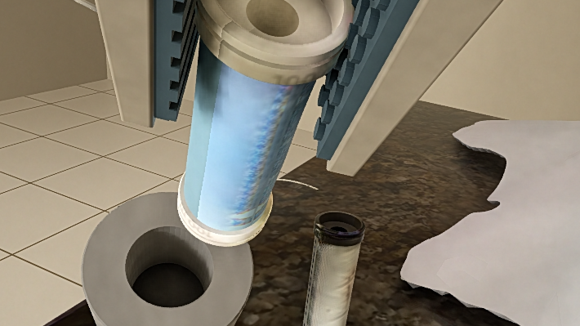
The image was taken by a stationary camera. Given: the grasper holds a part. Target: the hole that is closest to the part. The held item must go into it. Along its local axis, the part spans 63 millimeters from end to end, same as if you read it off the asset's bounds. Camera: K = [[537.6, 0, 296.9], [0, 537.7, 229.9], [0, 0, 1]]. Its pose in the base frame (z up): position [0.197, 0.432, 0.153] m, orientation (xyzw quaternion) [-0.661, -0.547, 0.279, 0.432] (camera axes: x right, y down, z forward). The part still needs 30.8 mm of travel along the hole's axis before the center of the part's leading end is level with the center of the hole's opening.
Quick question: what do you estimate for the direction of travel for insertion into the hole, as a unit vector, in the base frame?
[-0.61, 0.00, -0.79]

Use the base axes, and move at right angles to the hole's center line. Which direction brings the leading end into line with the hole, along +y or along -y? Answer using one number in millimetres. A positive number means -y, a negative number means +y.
11.0

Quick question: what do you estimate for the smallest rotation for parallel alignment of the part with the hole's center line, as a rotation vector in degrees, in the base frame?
[0, 0, 0]

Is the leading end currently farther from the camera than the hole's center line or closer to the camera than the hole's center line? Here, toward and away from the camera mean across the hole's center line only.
Farther

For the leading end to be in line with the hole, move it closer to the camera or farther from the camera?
Closer

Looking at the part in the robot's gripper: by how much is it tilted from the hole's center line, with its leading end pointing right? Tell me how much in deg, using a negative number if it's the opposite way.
0

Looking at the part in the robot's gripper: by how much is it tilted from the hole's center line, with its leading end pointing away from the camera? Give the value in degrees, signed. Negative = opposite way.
0
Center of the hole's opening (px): x=170, y=265
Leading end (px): x=223, y=205
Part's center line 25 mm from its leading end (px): x=239, y=145
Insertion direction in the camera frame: [-0.23, 0.40, 0.89]
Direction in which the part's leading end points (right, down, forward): [-0.23, 0.40, 0.88]
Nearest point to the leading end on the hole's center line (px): x=174, y=217
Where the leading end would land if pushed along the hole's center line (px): x=211, y=254
